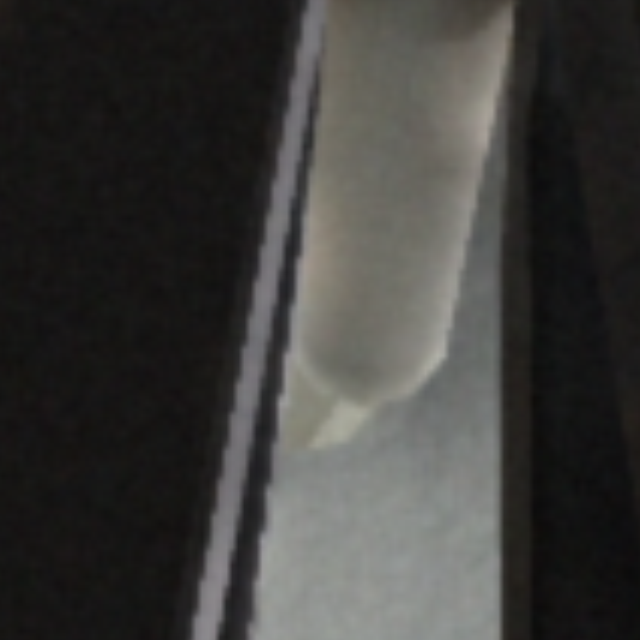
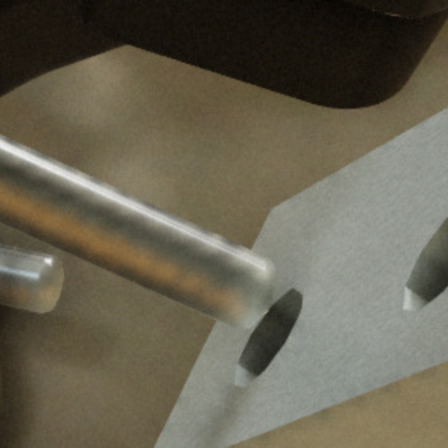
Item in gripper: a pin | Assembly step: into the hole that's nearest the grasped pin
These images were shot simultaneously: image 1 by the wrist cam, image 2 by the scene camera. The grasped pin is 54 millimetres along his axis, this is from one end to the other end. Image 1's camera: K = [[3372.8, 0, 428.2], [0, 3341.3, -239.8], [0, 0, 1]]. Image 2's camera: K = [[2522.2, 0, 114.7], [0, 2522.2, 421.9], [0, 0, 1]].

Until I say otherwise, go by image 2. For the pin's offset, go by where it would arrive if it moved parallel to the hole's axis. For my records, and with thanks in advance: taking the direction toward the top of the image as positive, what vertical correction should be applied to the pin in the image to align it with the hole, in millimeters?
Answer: -3 mm
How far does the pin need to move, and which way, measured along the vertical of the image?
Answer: 3 mm toward the bottom
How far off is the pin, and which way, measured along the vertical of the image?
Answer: 3 mm toward the top
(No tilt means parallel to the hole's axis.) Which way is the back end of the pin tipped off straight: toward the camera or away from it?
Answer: The back end is tipped toward the camera.
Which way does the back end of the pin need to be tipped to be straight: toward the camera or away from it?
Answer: The back end needs to be tipped away from the camera.
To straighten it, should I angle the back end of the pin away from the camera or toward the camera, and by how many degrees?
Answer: Away from the camera, 6 degrees
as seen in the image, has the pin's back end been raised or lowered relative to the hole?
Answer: it's been lowered.
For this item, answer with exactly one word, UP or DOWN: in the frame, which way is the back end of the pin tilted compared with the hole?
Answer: DOWN
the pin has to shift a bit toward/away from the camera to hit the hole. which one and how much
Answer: toward, 2 mm
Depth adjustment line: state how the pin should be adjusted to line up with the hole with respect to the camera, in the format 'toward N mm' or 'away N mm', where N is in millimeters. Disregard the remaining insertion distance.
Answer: toward 2 mm
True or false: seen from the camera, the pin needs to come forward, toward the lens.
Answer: True
